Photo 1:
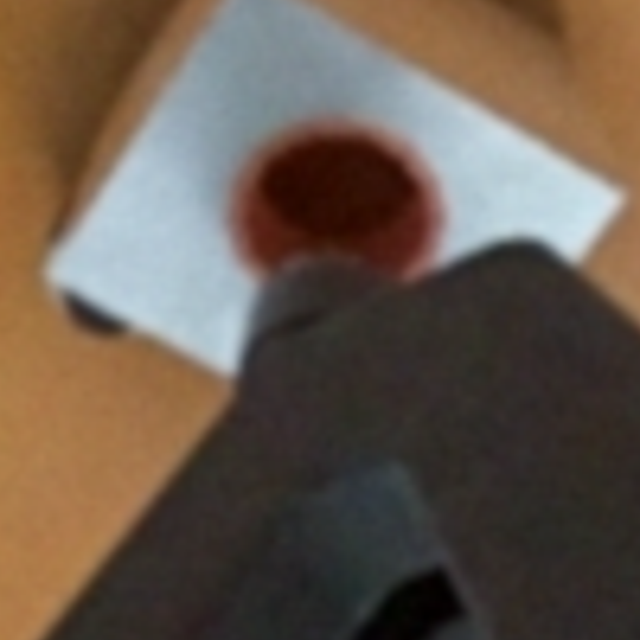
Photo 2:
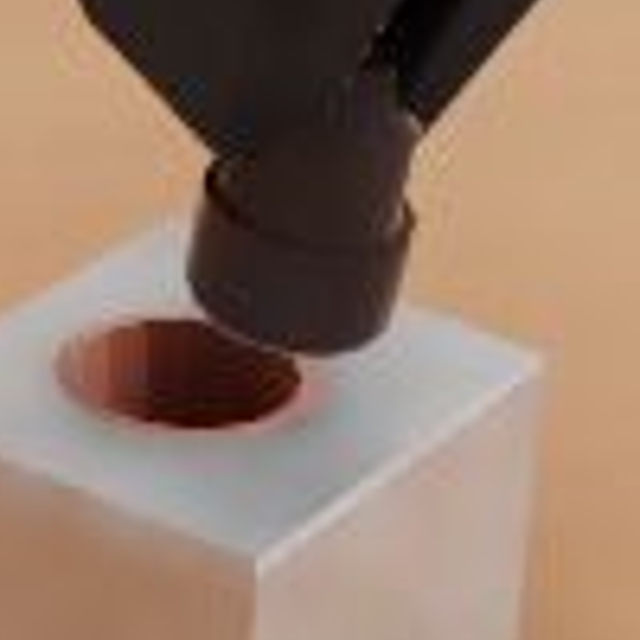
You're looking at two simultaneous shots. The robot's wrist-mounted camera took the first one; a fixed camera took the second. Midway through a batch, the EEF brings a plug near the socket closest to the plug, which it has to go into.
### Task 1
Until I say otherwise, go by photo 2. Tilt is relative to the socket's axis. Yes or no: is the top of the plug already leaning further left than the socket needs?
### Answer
no

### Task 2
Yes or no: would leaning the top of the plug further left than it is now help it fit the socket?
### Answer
yes

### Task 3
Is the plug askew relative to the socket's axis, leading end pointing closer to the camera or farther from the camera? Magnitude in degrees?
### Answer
1.7° farther
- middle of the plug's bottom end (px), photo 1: [332, 319]
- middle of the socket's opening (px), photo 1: [336, 220]
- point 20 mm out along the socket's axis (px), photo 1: [330, 429]
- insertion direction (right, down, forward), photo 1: [-0.03, -0.38, 0.92]
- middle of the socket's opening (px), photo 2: [188, 372]
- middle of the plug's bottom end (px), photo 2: [285, 313]
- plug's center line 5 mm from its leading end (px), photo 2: [307, 212]
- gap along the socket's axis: 3.3 mm
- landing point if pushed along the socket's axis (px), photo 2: [281, 381]
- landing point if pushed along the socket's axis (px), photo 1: [333, 289]
